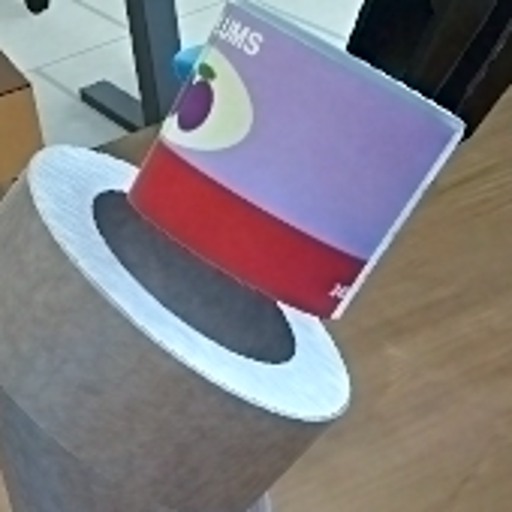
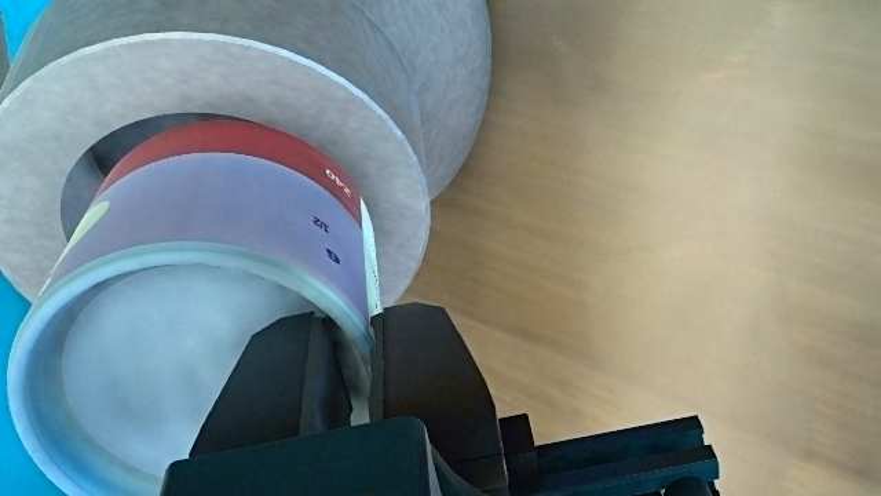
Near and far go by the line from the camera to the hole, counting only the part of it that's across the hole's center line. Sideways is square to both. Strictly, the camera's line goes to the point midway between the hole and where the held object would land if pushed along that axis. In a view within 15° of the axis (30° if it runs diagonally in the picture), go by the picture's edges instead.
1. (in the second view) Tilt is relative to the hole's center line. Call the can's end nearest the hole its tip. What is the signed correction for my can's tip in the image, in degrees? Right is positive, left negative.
-3°

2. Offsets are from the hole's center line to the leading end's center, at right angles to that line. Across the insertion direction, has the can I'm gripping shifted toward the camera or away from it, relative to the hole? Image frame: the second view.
It has shifted toward the camera.

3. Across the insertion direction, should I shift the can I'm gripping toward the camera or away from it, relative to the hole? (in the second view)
I should shift it away from the camera.

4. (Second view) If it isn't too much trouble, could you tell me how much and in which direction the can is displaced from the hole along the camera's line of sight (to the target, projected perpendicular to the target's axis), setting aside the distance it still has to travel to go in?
2.5 mm toward the camera

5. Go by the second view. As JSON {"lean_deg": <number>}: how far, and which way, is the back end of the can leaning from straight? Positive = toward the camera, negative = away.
{"lean_deg": 12}

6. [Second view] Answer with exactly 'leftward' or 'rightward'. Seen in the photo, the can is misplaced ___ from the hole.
rightward

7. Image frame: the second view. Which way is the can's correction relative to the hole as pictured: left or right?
Left
